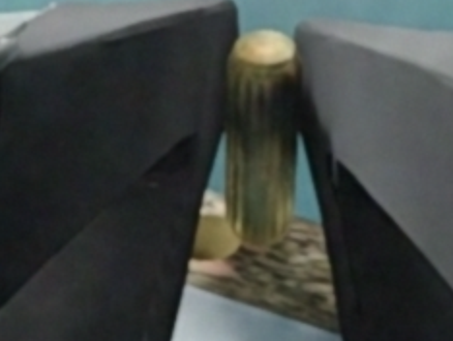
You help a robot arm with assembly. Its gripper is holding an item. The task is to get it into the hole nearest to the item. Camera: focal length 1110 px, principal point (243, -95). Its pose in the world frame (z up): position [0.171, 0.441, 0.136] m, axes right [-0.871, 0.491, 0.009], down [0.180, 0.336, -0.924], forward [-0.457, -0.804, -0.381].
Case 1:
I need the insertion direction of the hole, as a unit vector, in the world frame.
[0.00, 0.00, -1.00]
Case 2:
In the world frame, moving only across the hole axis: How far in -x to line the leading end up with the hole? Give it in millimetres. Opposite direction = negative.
-5.1
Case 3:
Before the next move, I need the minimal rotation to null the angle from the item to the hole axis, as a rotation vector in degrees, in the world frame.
[5, -2, 0]
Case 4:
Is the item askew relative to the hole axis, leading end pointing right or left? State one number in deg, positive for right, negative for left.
-1
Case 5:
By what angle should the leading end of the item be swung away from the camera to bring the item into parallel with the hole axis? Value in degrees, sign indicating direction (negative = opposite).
-5
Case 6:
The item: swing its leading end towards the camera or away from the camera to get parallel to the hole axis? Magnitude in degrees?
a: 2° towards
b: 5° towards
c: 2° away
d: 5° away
b
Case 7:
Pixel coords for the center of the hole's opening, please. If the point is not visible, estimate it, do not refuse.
(204, 237)
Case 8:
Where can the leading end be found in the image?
(258, 228)
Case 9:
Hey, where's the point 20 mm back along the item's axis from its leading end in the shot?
(263, 83)
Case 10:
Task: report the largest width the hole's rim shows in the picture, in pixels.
72 px
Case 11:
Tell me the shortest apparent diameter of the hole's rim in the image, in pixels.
47 px
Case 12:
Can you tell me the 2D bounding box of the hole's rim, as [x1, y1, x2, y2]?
[168, 214, 240, 262]
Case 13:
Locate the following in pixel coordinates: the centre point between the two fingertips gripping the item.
(265, 41)
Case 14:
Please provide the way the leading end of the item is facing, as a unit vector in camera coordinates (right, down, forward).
[-0.02, 0.89, 0.46]
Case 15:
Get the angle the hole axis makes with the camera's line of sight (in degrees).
51°
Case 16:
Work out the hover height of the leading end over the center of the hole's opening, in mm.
1.5 mm
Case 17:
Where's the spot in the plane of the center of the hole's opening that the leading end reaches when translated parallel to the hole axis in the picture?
(258, 239)
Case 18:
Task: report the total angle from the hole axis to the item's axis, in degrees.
5°
